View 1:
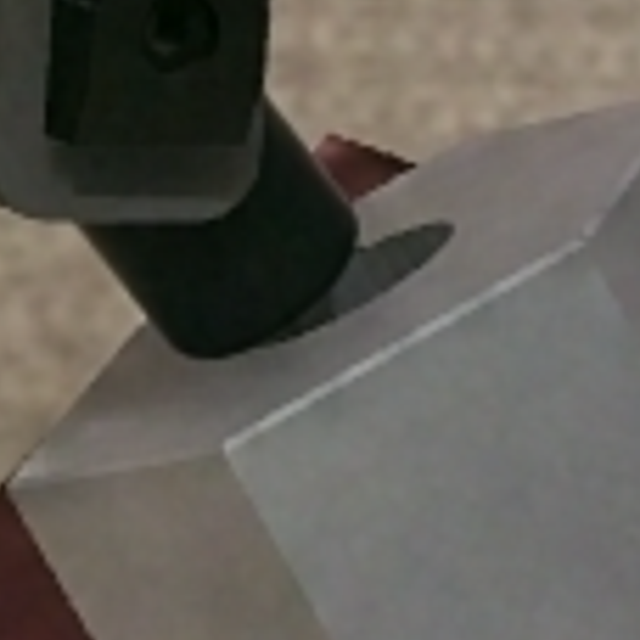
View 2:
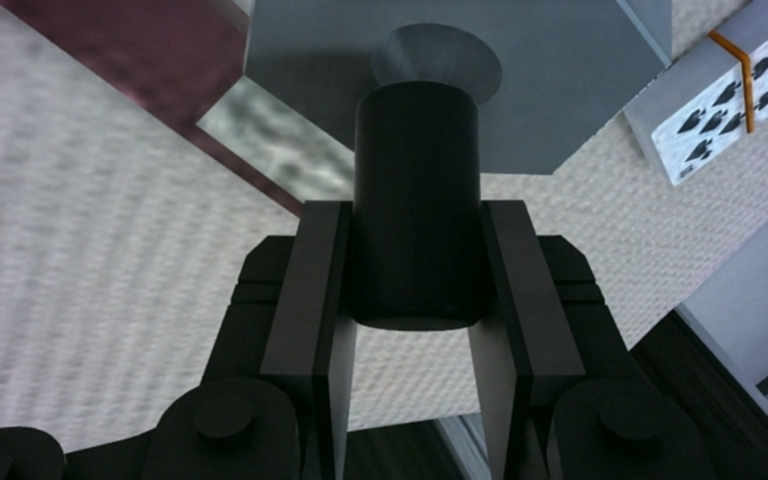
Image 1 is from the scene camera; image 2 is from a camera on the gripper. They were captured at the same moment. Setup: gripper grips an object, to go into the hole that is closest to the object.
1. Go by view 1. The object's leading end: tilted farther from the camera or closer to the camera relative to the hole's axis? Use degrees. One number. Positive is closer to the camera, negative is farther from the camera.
-12

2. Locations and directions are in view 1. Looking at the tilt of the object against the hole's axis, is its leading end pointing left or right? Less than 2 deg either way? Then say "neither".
Right

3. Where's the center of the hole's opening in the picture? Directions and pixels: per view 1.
(347, 284)

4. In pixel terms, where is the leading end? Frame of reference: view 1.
(271, 290)

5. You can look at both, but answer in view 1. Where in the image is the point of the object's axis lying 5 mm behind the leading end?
(234, 242)

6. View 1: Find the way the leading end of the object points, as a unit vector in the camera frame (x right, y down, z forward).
[0.59, 0.75, 0.30]

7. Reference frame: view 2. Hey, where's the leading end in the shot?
(417, 105)

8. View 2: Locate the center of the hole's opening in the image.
(435, 71)

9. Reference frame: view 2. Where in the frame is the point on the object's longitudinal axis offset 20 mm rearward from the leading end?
(416, 239)

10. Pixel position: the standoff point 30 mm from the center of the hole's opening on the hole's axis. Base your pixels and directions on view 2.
(397, 267)

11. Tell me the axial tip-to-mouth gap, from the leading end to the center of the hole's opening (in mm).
2.4

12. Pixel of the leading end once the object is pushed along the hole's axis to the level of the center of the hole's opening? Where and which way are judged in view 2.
(420, 91)

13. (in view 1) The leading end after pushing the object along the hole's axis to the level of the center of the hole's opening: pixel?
(287, 317)

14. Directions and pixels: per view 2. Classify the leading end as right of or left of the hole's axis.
Left

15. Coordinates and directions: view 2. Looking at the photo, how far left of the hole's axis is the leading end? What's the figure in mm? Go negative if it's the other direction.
1.6

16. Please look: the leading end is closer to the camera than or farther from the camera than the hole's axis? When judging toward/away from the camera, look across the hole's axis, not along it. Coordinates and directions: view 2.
Farther

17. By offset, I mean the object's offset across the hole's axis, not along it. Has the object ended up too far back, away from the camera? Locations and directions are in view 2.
Yes

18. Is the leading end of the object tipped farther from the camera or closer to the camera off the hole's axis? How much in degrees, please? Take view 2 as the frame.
10 deg closer
